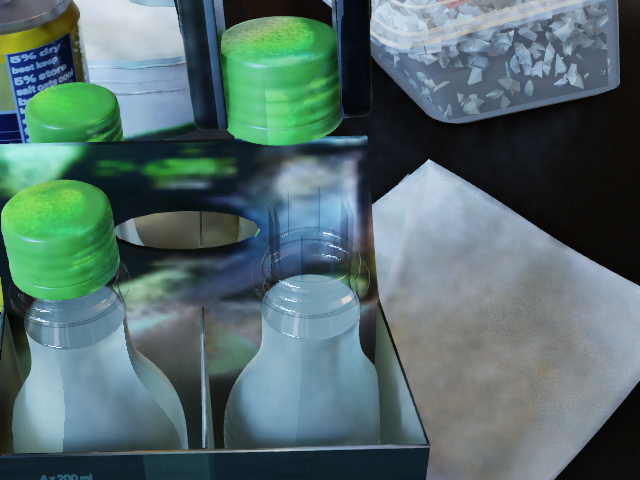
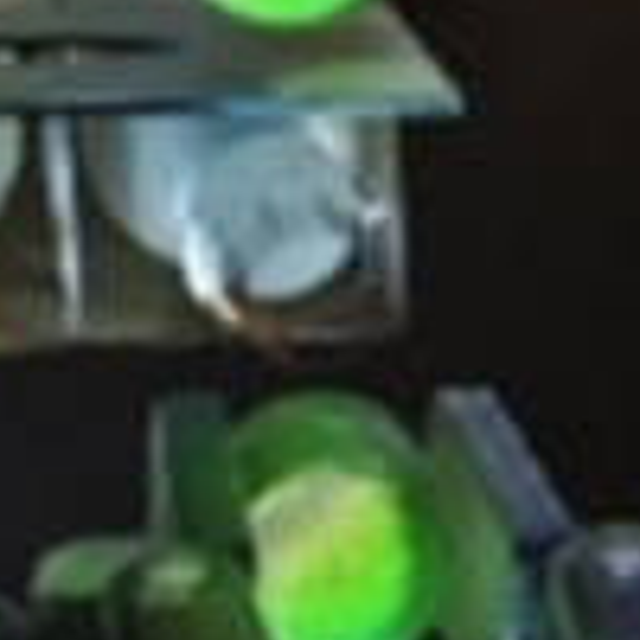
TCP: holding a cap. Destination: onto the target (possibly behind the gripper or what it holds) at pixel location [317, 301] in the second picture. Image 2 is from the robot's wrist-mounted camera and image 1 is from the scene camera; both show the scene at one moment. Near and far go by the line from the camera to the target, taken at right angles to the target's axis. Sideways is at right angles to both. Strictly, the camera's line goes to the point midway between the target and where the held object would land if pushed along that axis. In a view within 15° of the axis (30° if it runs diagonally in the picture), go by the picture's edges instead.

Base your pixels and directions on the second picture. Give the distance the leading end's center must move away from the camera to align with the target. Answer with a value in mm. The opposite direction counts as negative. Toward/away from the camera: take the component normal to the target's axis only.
-6.3
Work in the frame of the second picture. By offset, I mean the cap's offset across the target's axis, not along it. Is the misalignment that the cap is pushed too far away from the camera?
Yes
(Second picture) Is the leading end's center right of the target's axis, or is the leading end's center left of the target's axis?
left
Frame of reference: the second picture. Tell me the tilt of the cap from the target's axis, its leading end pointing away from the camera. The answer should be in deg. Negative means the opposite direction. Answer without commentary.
4
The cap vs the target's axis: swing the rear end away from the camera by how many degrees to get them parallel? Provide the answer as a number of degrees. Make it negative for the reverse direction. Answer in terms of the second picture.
4
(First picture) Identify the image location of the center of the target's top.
(311, 210)
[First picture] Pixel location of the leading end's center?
(282, 116)
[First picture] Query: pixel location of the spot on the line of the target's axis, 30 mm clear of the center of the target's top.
(311, 99)
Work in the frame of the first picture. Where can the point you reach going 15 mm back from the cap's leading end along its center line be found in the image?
(279, 49)
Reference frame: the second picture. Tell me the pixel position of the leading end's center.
(311, 499)
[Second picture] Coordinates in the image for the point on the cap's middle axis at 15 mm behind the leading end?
(337, 564)
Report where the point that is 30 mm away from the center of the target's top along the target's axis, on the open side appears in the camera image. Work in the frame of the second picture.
(372, 410)
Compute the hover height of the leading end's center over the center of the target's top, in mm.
31.8 mm
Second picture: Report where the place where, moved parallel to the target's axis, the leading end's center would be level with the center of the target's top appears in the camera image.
(263, 374)
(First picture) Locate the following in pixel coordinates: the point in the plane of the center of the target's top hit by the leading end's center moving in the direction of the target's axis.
(284, 236)
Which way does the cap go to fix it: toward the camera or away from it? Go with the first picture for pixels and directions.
Away from the camera, 10.1 mm.
